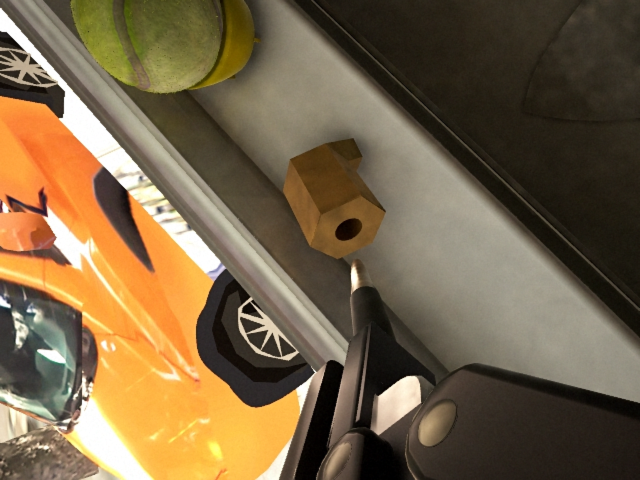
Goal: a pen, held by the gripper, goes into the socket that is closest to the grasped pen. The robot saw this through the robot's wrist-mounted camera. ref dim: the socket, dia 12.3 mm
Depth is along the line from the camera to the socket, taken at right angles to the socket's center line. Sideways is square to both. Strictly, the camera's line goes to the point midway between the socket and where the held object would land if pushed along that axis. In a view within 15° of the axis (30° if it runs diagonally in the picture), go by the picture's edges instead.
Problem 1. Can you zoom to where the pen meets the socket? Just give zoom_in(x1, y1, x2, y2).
zoom_in(260, 210, 410, 360)
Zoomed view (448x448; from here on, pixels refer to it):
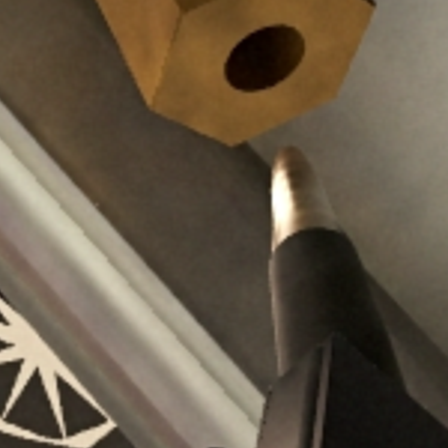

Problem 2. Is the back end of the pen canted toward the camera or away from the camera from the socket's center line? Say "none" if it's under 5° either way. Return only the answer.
toward

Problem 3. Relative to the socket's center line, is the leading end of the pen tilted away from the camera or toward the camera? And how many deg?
away, 24°
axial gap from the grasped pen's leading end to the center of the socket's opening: 17.9 mm
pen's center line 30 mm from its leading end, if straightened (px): [397, 342]
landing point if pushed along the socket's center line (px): [236, 66]
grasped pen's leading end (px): [288, 156]
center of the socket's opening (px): [265, 59]

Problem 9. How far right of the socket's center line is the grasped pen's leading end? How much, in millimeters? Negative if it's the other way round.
-3.9

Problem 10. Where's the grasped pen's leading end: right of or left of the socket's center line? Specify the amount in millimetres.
left, 3.9 mm
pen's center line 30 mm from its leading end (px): [322, 300]

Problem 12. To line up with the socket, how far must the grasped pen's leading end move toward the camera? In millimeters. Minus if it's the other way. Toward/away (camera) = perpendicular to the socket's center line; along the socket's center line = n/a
-1.8

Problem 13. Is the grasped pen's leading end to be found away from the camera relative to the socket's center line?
no
